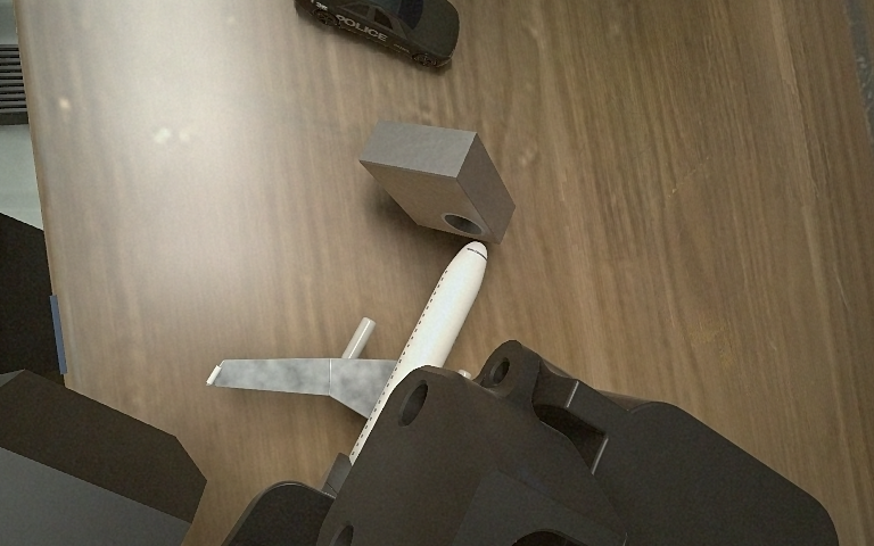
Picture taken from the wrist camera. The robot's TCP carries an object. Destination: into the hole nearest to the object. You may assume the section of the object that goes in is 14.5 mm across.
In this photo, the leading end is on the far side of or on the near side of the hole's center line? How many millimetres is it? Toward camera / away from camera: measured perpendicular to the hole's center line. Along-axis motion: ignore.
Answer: far side, 2 mm
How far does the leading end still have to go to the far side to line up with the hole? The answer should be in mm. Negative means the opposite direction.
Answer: -2
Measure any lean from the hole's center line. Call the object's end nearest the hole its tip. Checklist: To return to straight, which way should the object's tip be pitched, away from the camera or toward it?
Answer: The tip should be pitched 5° toward the camera.
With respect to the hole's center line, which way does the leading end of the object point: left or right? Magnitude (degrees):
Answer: right, 3°
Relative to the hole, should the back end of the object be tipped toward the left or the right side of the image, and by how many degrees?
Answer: Toward the right side, 3 degrees
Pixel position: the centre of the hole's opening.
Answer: (462, 224)
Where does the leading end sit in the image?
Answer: (480, 242)
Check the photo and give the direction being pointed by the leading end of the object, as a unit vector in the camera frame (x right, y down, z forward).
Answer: [0.43, -0.85, 0.29]
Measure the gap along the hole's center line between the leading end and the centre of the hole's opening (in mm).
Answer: 4 mm
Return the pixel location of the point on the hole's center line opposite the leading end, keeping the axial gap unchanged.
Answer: (459, 232)
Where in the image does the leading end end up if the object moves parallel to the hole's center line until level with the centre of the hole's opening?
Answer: (483, 234)
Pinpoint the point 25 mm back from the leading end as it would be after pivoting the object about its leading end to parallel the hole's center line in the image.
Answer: (456, 299)
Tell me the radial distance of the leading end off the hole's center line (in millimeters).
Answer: 9 mm
